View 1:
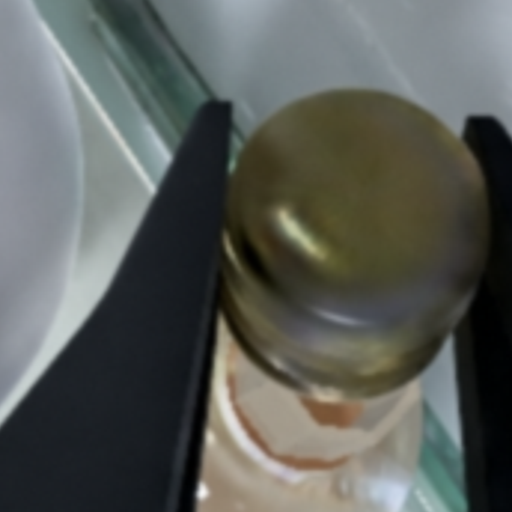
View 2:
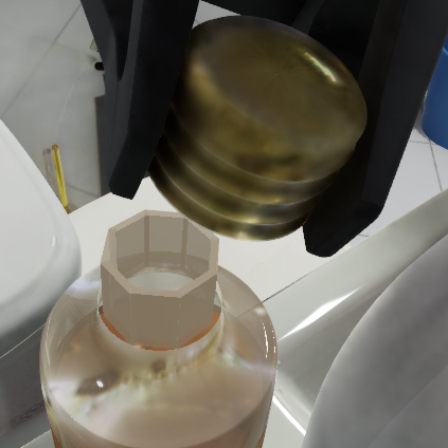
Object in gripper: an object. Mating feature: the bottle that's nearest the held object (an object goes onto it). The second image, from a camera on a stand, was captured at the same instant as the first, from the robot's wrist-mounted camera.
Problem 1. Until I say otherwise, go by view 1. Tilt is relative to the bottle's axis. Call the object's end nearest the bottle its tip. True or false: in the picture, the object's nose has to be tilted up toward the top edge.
True
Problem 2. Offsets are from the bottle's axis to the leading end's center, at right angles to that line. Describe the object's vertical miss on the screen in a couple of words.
Too far up
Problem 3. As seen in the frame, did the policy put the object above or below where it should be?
Above
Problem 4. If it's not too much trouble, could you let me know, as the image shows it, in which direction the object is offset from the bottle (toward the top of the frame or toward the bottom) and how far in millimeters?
Toward the top of the frame, 3.0 mm
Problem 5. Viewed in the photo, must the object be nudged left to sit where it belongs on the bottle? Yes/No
No
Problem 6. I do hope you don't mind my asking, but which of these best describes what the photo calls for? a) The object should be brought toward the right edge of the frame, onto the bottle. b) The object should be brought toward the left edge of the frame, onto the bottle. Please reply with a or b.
a
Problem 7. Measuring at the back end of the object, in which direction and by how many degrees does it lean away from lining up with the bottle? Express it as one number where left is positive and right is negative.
+15°
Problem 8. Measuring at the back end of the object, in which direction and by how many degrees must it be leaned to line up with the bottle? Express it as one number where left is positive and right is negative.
-15°
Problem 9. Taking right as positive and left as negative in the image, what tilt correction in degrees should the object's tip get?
-15°
